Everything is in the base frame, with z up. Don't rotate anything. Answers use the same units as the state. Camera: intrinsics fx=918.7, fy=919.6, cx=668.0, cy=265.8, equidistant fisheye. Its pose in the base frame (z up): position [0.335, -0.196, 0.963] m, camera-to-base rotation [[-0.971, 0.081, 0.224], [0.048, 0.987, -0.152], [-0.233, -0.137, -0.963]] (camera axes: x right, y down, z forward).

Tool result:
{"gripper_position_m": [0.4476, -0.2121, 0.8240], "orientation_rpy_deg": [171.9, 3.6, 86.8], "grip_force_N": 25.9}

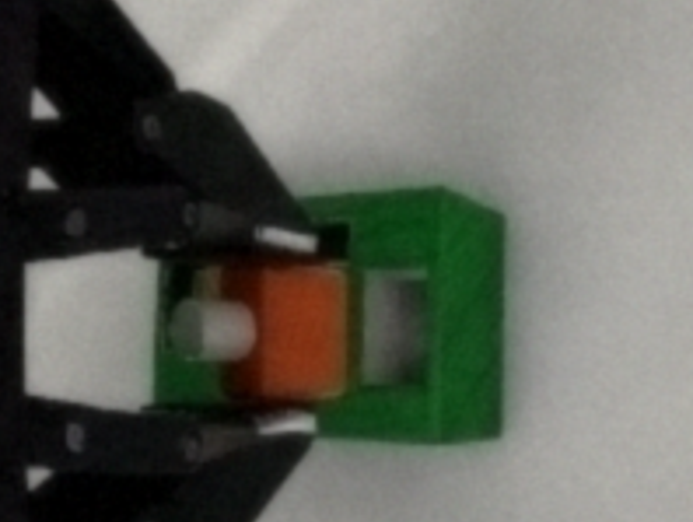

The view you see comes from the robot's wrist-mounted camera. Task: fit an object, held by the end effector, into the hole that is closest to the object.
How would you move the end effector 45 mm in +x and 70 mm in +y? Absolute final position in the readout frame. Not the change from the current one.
[0.4926, -0.1421, 0.8240]
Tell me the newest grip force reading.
25.9 N
